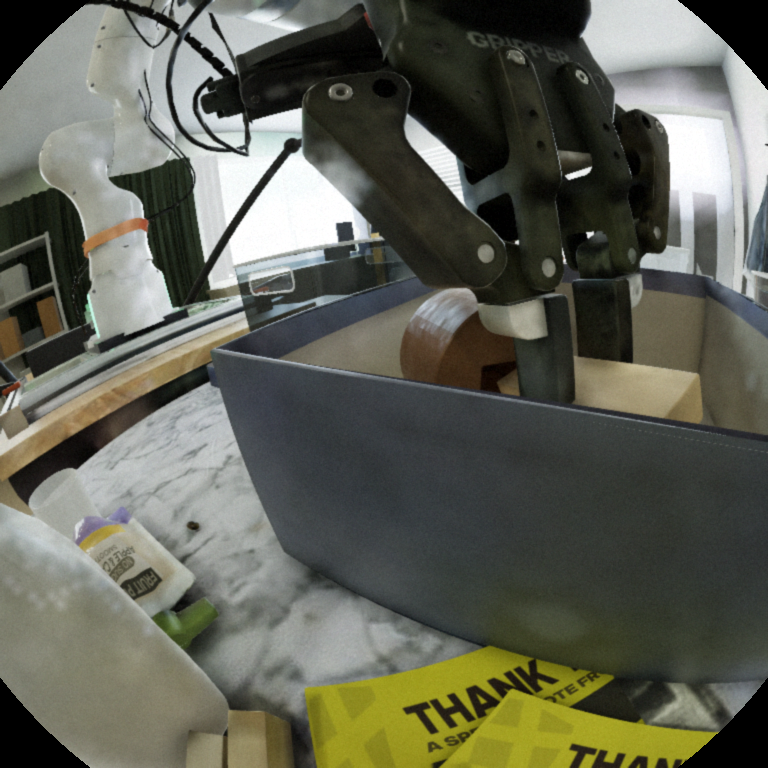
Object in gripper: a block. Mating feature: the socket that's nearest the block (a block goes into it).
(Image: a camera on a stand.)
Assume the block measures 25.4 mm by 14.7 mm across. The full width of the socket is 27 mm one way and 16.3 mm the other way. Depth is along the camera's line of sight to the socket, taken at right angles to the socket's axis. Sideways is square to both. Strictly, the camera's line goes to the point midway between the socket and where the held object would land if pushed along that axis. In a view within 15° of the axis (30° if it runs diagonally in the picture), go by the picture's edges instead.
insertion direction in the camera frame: [-0.26, -0.36, 0.89]

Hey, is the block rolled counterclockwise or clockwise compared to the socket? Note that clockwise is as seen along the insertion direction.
counterclockwise
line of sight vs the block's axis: 36°
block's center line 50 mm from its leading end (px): (612, 403)
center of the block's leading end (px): (524, 381)
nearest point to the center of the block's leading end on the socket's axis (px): (514, 384)
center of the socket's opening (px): (506, 379)

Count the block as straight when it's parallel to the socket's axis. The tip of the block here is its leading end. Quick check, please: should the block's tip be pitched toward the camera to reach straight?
Yes

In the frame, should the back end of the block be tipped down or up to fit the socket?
down

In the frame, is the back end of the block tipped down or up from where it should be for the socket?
up
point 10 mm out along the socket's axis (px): (520, 388)
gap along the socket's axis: 6 mm

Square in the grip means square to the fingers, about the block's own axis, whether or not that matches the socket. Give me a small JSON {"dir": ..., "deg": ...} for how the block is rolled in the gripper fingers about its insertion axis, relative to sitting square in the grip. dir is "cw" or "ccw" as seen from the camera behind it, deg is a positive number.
{"dir": "ccw", "deg": 14}

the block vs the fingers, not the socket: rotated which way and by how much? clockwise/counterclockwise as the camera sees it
counterclockwise, 14°

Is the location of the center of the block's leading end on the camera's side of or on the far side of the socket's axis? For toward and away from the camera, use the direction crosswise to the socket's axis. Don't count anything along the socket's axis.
far side
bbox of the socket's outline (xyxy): [479, 358, 532, 402]
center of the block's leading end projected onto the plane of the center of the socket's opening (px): (516, 376)
